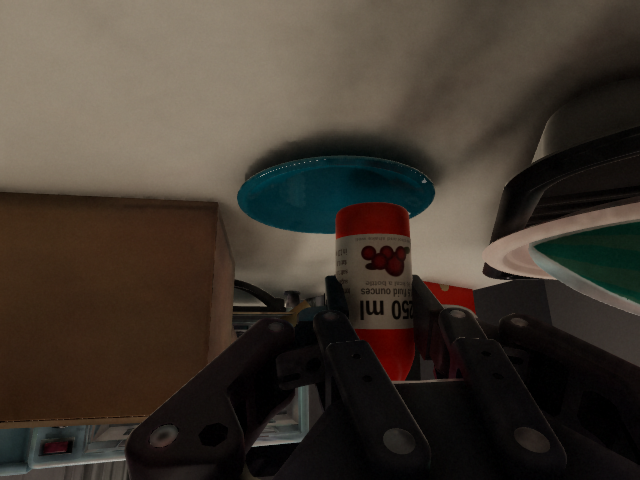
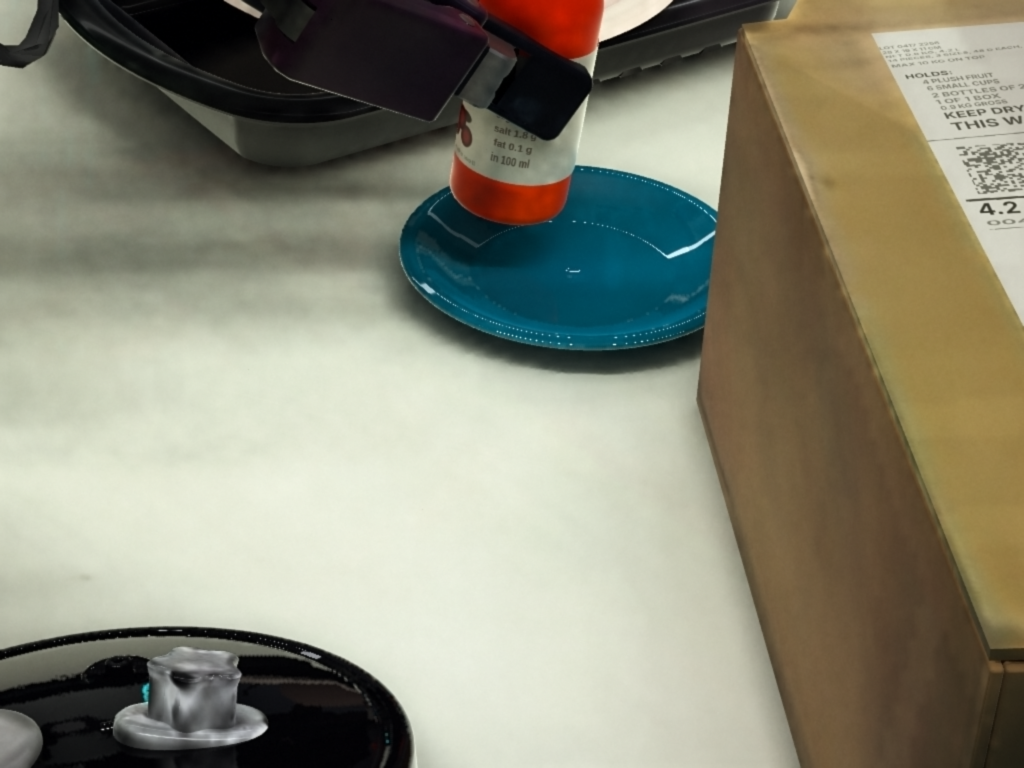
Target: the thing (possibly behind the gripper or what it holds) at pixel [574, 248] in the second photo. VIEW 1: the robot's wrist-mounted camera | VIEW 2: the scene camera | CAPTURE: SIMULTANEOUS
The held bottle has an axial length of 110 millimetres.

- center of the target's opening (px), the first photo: [335, 206]
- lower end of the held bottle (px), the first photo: [371, 209]
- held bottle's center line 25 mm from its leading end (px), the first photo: [373, 263]
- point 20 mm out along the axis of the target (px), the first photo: [336, 244]
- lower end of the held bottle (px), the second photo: [506, 200]
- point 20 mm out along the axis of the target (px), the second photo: [579, 186]
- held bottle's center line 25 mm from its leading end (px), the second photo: [520, 121]
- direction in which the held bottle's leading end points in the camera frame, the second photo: [-0.16, 0.83, 0.54]
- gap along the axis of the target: 8 mm
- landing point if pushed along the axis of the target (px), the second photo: [505, 224]
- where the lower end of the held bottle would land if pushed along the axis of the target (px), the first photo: [370, 194]
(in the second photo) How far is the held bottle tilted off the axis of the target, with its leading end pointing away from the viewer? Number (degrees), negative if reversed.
-1.0
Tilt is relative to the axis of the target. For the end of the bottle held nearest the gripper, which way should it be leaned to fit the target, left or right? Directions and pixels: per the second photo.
left
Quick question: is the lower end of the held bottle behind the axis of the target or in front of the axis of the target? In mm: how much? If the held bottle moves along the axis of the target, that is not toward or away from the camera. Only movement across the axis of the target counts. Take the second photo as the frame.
11 mm behind
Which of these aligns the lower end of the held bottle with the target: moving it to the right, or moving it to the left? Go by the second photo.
right
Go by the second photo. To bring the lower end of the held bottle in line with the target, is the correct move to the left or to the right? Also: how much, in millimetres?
20 mm right
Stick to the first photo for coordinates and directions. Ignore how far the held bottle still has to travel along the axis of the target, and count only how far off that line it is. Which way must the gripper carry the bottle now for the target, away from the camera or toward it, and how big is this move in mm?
Away from the camera, 14 mm.
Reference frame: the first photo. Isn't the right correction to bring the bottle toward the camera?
No
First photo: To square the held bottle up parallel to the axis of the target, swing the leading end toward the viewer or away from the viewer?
away
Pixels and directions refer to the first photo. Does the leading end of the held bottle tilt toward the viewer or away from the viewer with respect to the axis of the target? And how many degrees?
5.9 degrees toward
